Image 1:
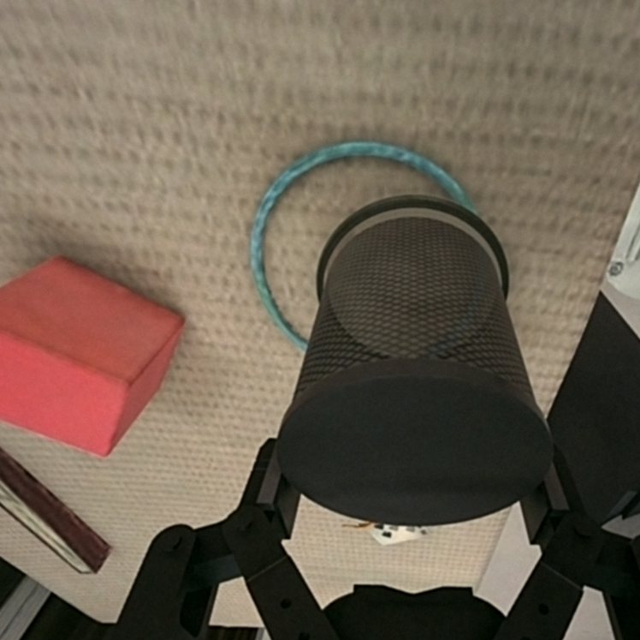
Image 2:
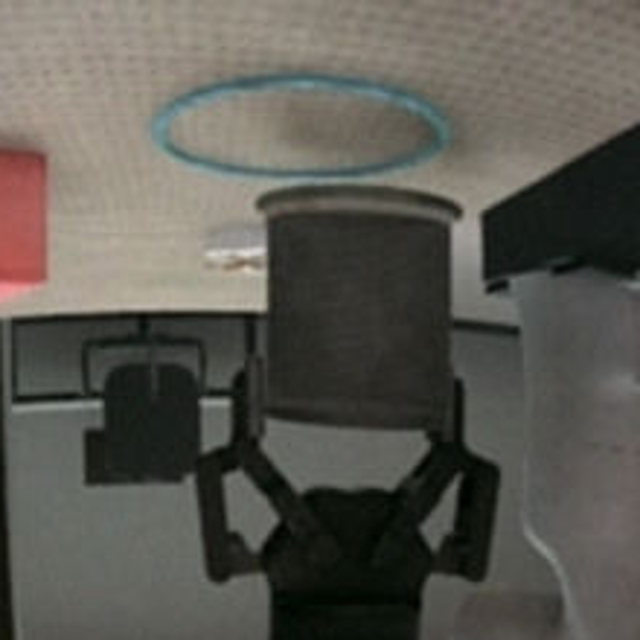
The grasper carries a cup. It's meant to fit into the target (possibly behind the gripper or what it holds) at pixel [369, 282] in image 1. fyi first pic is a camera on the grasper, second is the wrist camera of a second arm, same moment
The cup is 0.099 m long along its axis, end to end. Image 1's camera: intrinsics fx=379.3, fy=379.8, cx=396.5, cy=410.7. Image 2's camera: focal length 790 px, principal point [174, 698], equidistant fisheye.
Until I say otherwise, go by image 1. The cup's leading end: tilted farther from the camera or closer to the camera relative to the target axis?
Closer

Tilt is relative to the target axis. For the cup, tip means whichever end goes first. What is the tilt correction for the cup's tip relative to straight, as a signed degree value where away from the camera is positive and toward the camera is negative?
+7°

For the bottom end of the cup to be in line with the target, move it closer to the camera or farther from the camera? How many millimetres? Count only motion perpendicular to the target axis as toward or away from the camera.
11.5 mm farther

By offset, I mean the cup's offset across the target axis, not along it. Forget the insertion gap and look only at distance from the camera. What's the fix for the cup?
Move it away from the camera.

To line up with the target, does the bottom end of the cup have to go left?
Yes

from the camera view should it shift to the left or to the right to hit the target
to the left

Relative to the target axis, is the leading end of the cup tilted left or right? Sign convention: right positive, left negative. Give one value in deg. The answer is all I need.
-1

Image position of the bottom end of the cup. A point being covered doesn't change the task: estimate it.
[411, 293]

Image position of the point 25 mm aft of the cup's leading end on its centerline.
[411, 325]

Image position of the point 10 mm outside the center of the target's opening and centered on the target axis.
[368, 290]

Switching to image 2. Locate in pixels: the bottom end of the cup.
[359, 201]

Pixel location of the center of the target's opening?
[300, 139]

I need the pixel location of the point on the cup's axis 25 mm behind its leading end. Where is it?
[359, 255]

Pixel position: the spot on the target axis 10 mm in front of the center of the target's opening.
[301, 159]

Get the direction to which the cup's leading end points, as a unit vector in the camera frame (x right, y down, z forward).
[-0.01, -0.89, -0.45]

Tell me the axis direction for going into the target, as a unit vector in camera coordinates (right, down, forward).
[-0.01, -0.94, -0.34]

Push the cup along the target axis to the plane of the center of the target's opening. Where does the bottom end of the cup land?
[356, 136]

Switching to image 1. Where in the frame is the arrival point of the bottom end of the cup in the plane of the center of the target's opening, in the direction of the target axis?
[411, 267]

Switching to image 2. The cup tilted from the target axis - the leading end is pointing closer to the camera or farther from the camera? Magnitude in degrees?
7° closer
